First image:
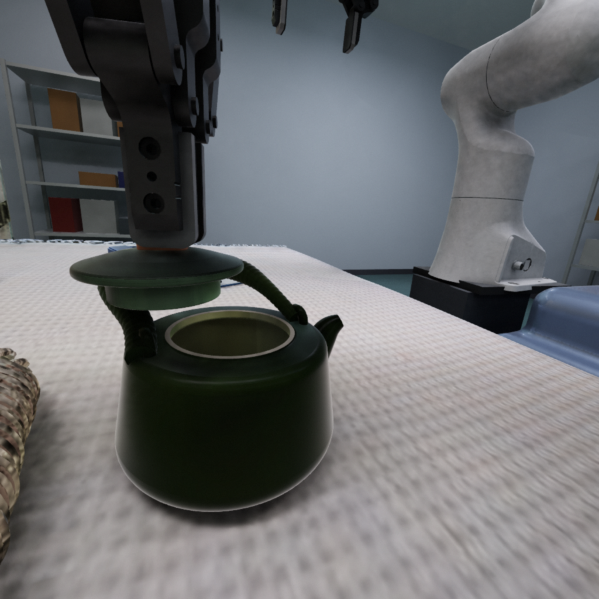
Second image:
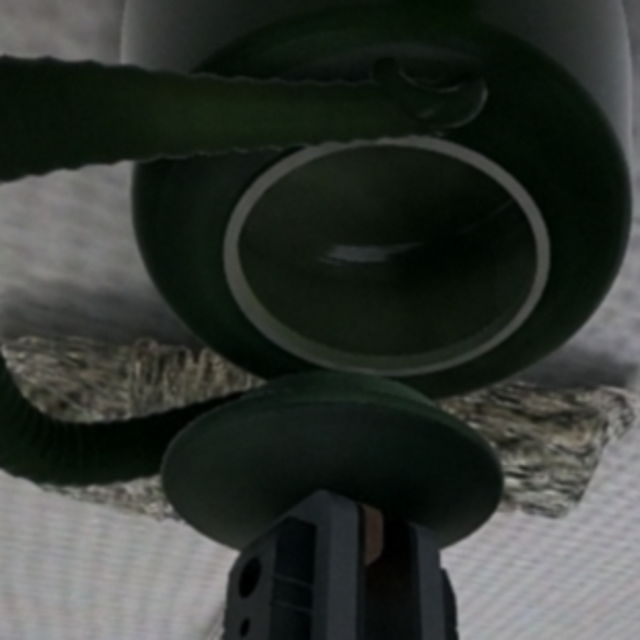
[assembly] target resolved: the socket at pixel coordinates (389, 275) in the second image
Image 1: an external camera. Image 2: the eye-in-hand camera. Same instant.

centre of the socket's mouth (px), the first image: [232, 329]
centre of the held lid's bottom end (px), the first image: [167, 294]
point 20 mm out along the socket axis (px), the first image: [232, 286]
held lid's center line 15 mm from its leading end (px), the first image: [164, 257]
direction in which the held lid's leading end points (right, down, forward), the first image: [-0.04, 0.96, 0.28]
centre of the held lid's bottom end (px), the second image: [338, 438]
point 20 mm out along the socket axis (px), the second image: [393, 364]
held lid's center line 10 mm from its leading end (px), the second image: [337, 483]
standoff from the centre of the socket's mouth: 17.7 mm
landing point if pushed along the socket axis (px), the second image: [339, 365]
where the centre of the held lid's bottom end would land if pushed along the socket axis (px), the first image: [169, 334]
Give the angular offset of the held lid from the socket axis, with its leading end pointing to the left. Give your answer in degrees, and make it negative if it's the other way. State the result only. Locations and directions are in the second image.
-1
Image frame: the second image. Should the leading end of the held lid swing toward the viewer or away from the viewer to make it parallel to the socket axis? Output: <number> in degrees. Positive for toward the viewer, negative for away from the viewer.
-1
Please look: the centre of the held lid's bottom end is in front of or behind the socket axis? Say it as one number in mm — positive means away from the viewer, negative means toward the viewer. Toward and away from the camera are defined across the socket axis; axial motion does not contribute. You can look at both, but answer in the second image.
24.5
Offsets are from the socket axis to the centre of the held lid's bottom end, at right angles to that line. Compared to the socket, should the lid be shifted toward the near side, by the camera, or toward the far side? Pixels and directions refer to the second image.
Toward the near side, 24.5 mm.
